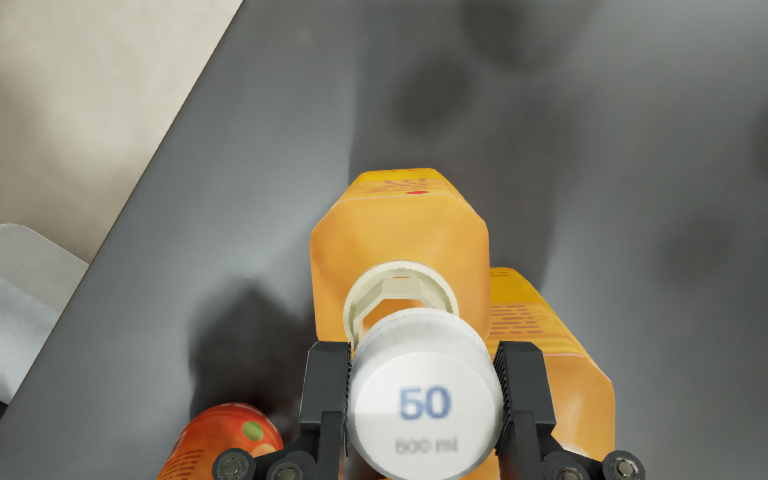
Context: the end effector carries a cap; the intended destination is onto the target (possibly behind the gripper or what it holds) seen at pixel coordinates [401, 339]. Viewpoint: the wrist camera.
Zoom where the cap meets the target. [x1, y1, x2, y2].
[250, 200, 530, 480]
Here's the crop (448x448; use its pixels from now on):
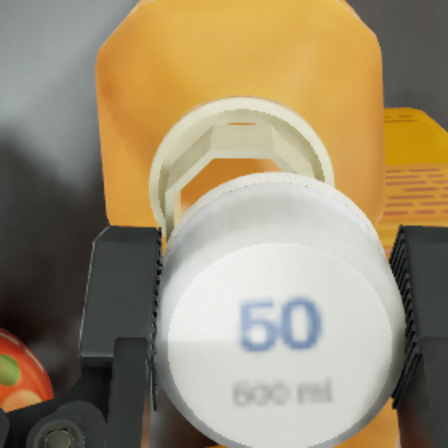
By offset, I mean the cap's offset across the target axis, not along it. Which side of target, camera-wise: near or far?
Far.
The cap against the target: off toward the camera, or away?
away
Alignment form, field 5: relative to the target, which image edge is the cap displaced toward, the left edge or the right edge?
Right edge
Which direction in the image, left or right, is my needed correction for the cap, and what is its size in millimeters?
Left, 4.5 mm
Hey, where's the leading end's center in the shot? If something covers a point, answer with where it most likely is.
(273, 279)
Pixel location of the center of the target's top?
(241, 223)
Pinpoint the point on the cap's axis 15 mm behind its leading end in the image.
(277, 327)
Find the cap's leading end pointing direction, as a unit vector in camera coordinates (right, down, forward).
[0.02, -0.19, 0.98]
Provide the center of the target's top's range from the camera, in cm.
16.3 cm
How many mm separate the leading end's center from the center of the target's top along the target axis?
19.2 mm
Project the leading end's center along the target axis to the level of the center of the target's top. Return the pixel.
(270, 233)
